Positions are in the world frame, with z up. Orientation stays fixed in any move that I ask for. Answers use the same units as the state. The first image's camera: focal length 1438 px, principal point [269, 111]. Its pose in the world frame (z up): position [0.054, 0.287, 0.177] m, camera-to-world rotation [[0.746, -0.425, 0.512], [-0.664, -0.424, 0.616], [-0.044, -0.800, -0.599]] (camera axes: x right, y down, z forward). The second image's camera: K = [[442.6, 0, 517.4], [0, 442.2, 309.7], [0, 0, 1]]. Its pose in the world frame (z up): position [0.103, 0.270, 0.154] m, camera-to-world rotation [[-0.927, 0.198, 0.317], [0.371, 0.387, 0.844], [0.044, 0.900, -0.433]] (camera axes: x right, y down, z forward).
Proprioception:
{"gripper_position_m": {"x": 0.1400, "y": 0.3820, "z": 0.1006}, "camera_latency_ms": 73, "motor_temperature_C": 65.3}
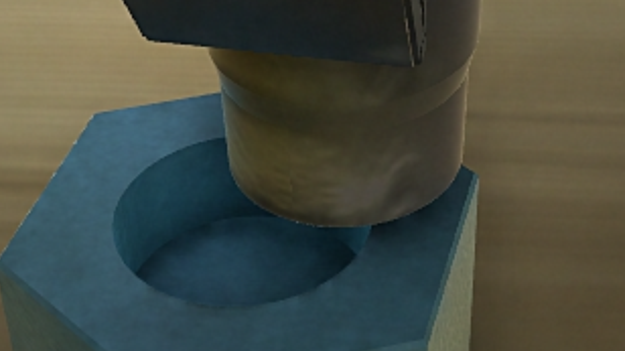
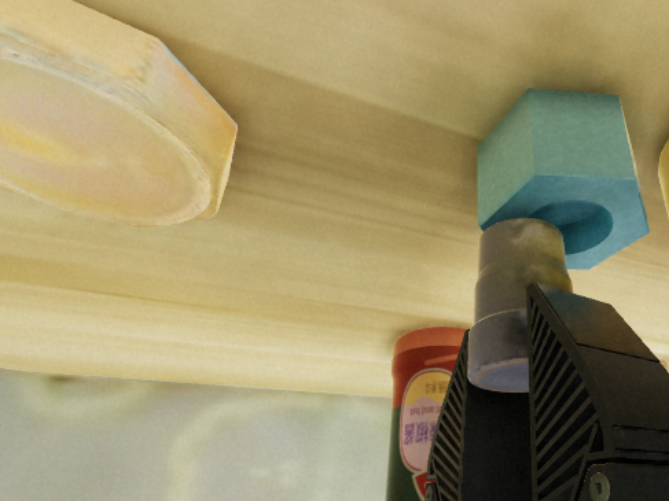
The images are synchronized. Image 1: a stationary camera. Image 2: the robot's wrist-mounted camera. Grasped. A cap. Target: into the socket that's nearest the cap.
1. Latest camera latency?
73 ms

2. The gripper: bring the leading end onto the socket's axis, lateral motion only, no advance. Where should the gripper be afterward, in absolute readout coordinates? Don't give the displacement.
{"x": 0.1252, "y": 0.3829, "z": 0.1006}
